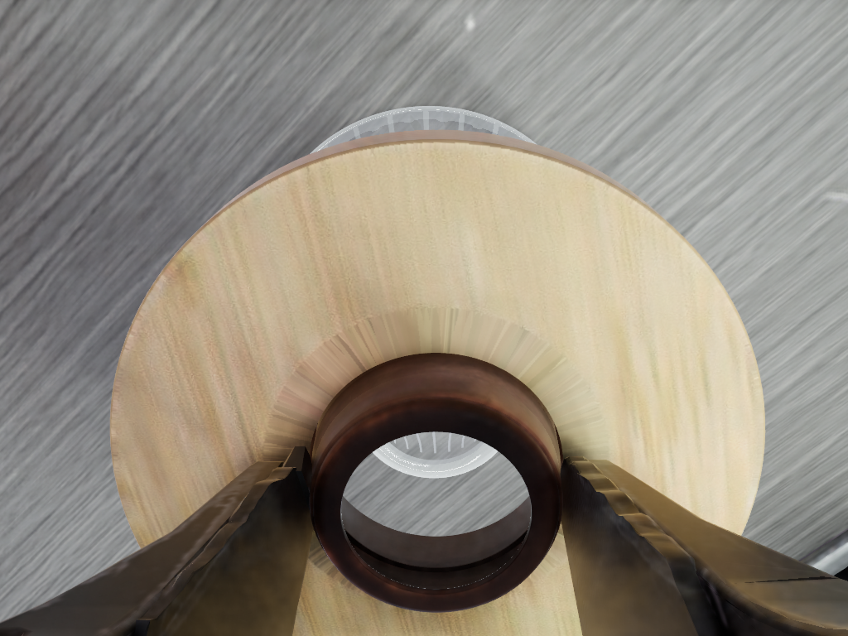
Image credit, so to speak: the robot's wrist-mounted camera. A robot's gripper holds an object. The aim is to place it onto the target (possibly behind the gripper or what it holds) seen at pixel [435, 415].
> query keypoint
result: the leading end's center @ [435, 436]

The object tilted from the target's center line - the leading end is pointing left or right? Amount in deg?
Right, 1°
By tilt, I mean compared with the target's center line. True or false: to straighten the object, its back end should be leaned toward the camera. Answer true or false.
false
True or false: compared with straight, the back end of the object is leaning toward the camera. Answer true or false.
true
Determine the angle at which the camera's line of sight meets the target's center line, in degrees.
32°
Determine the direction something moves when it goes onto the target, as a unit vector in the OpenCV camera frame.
[-0.01, -0.43, 0.90]
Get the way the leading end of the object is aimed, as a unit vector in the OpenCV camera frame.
[0.01, -0.36, 0.93]
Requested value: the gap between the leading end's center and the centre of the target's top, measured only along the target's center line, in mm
8.5 mm
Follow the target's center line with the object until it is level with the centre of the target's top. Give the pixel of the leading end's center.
[434, 413]
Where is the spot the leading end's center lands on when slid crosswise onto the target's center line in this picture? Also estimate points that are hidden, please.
[436, 437]
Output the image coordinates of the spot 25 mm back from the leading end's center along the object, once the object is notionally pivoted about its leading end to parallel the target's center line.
[439, 518]
